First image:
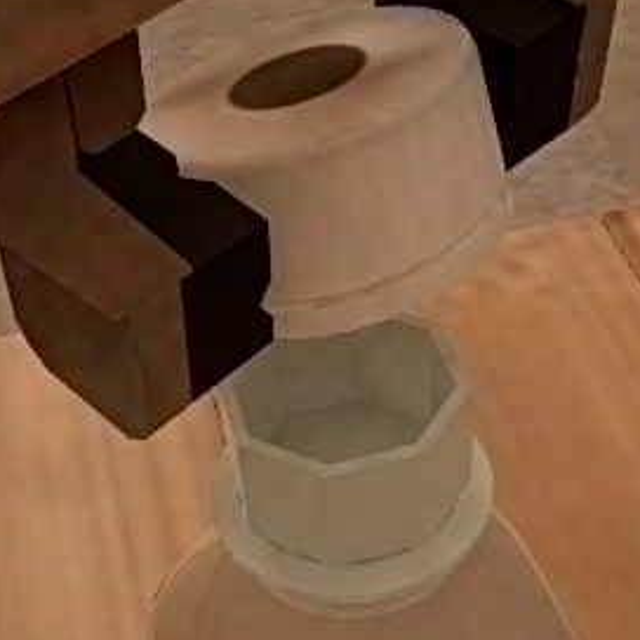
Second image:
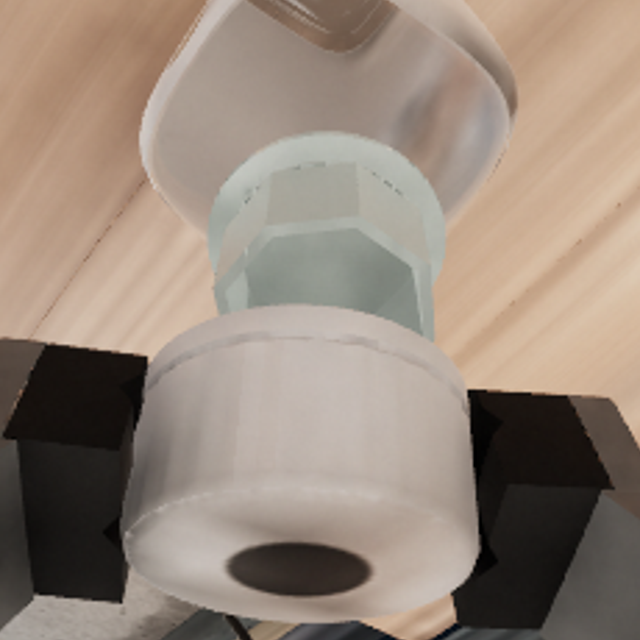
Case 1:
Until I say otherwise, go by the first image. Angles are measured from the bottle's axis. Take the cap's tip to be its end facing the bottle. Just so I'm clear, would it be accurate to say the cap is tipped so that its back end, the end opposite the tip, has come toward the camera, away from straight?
No
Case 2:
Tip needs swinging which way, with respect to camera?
Away from the camera.
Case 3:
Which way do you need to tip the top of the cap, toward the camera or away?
toward
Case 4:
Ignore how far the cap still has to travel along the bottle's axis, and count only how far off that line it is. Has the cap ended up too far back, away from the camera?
Yes
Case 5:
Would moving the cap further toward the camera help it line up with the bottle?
Yes
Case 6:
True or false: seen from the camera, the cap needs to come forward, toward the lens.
True
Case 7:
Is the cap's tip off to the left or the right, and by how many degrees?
The right, 12°
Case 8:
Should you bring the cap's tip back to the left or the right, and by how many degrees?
The left, 12°
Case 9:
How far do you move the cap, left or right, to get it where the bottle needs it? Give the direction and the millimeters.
1.8 mm left
